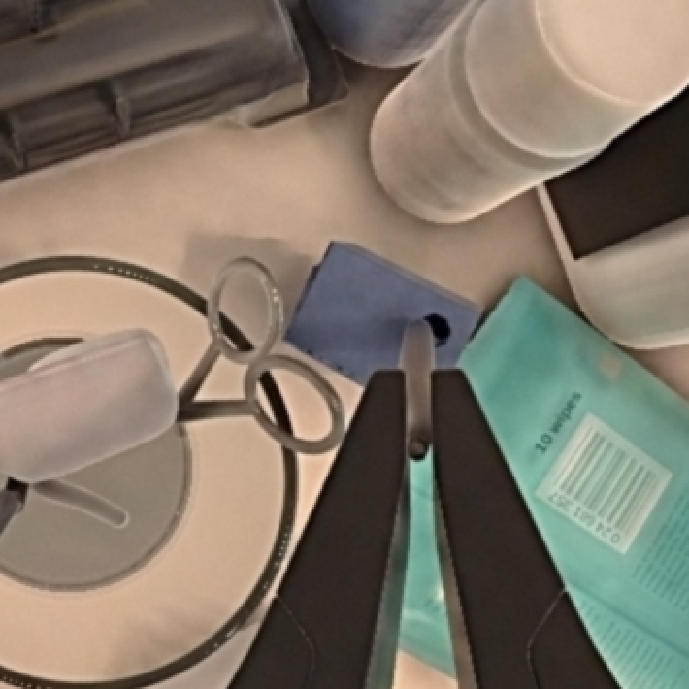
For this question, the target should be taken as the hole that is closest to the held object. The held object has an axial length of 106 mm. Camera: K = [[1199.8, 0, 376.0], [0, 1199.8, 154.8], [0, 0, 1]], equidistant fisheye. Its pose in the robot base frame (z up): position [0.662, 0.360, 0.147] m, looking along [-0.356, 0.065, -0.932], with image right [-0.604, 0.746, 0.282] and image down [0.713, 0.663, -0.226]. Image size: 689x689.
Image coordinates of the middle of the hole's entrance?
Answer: (434, 331)

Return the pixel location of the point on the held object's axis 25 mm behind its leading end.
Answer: (418, 349)

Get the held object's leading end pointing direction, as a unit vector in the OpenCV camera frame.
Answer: [0.03, 0.01, 1.00]

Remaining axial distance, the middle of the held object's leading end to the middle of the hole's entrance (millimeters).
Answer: Hard to tell when looking along the axis: about 0 to 10 mm. A look from the side would help.

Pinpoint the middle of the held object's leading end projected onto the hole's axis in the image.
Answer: (433, 331)

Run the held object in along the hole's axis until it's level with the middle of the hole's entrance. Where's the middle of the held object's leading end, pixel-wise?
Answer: (419, 330)

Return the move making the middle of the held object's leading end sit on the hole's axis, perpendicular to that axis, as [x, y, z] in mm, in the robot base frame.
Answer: [-1.6, 2.2, 1.1]

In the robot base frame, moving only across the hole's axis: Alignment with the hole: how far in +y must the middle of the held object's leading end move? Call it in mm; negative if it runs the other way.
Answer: 2

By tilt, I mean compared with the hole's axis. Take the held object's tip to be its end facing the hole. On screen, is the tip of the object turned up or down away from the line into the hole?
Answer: up

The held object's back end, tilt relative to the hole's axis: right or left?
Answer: Right

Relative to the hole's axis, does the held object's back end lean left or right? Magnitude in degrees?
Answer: 4.2° right

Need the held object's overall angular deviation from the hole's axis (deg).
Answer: 6.0
